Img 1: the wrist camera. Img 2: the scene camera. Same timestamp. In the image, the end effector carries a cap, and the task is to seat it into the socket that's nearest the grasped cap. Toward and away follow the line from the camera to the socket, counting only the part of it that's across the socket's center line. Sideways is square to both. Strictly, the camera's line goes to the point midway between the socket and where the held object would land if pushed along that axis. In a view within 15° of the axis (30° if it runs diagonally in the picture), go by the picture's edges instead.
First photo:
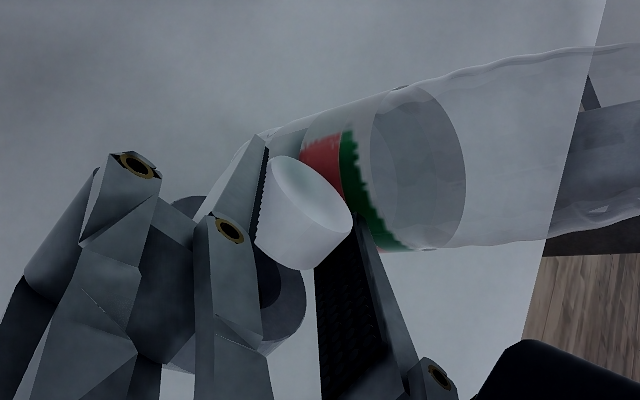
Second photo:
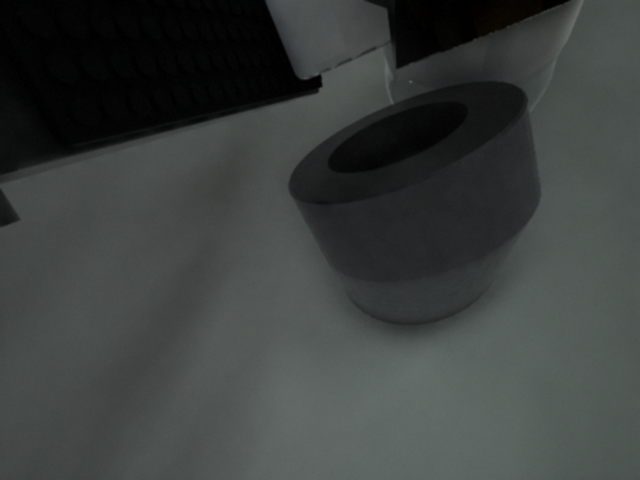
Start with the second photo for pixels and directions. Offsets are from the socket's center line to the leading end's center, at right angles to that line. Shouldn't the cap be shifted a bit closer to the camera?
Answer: No

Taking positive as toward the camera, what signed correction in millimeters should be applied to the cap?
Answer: -2.8 mm

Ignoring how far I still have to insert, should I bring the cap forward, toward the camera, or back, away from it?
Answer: I should bring it back.

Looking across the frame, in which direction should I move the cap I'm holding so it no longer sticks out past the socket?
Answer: To the left.

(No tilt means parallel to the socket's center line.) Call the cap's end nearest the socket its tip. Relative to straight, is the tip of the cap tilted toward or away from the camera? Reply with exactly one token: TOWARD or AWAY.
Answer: TOWARD

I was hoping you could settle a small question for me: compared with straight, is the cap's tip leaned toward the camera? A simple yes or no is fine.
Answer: Yes
